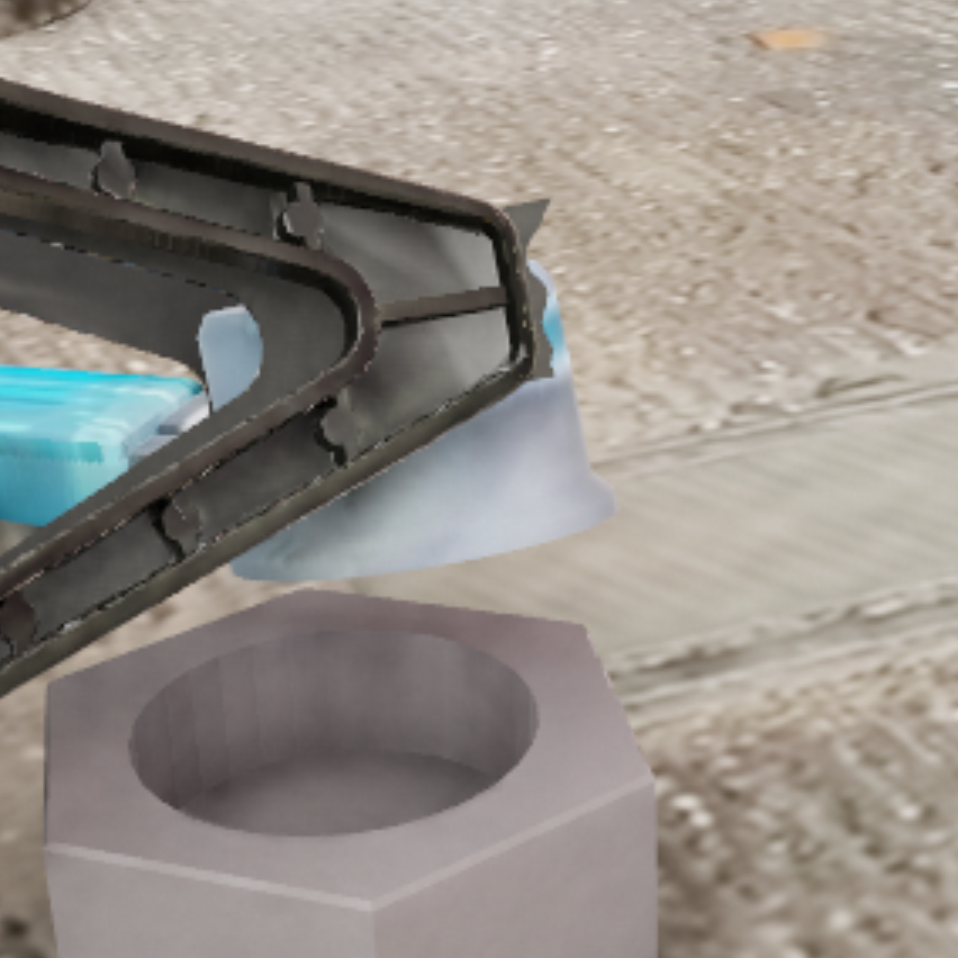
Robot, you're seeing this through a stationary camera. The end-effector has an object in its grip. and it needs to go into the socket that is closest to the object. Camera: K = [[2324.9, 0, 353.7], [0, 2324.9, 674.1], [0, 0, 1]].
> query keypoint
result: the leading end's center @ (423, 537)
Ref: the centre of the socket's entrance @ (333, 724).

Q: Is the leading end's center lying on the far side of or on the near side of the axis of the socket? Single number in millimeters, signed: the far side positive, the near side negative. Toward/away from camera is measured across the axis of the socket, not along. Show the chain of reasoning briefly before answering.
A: Leading end at (423, 537), socket at (333, 724)
Gap along the axis ≈ 13.6 mm
Pushed straight in, it lands at (431, 680)
Its miss has a component of 37.1 px to the far side
Scale that way ≈ 5.51 px/mm
Offset = 37.1 / 5.51 = 6.7 mm
Answer: 6.7
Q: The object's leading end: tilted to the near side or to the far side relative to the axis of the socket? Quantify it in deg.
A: 16° to the near side
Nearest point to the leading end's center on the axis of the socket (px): (321, 578)
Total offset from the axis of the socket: 11.0 mm
